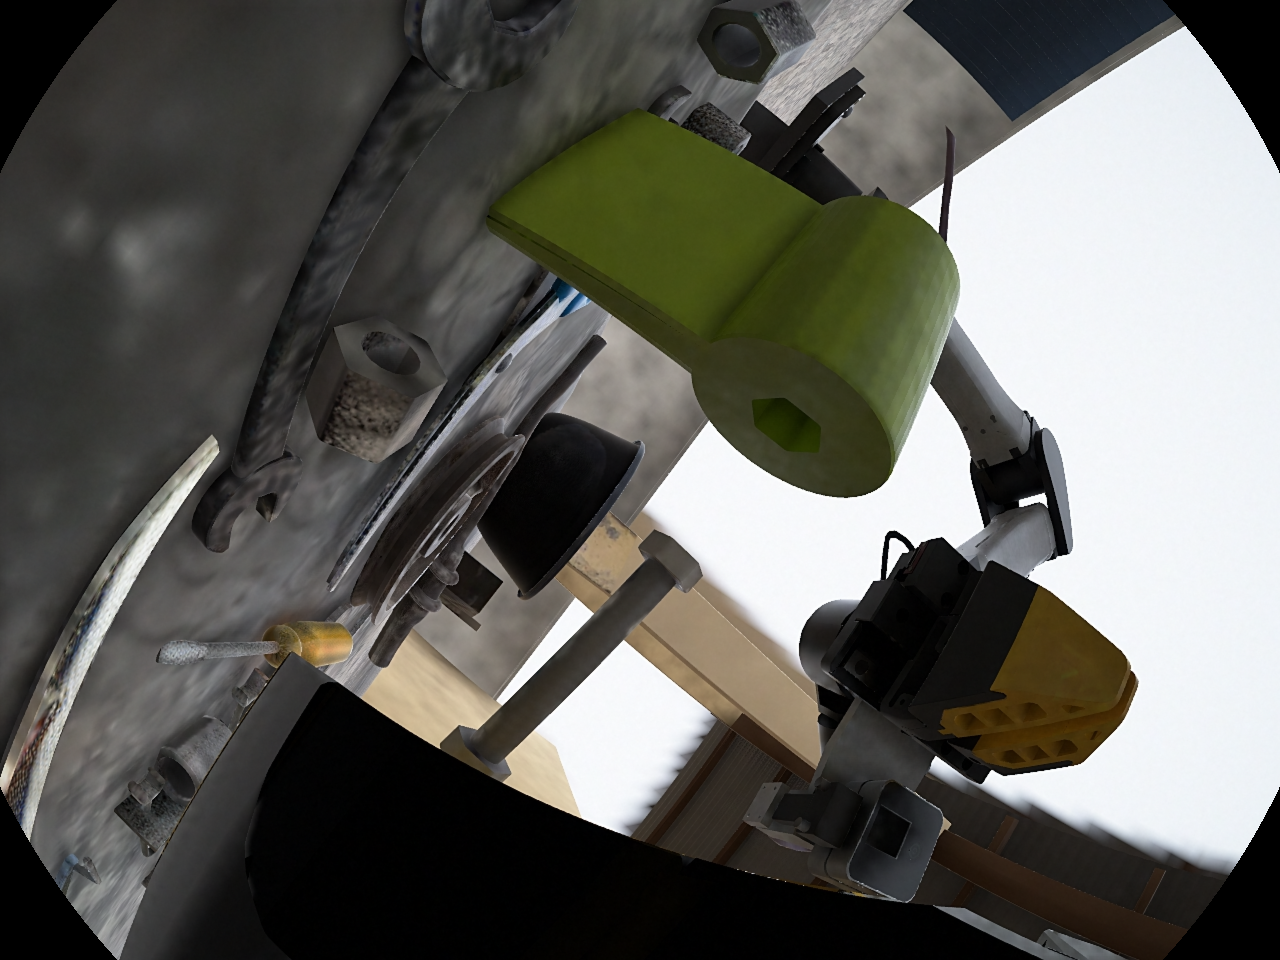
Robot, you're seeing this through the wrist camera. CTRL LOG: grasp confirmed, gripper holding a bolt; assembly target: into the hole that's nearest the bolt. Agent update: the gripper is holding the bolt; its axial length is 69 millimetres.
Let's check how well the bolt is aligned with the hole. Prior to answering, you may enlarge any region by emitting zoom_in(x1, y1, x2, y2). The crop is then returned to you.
zoom_in(420, 390, 890, 860)
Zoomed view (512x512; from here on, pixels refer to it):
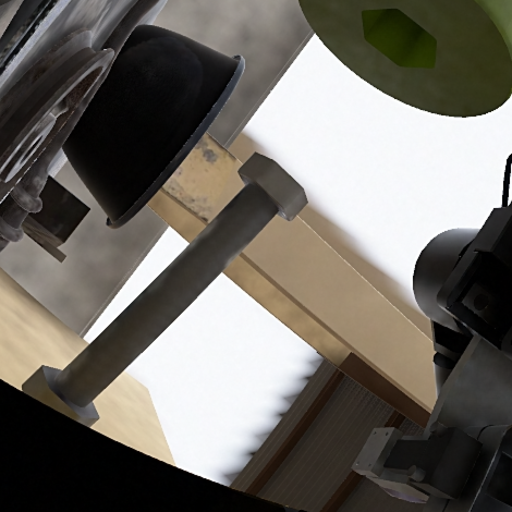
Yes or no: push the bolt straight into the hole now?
No. Tilt the bolt's back end 7° to the right, pivoting on its leading end. Shift the bolt 0.0031 m to the right and 0.0021 m toward the viewer. Then guide it straight in.
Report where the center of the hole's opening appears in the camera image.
(398, 39)
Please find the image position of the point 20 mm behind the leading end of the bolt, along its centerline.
(186, 277)
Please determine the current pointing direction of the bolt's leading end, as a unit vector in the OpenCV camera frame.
[0.68, -0.68, 0.27]
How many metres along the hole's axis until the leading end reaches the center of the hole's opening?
0.0291 m
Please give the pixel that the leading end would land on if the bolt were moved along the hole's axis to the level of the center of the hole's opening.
(379, 34)
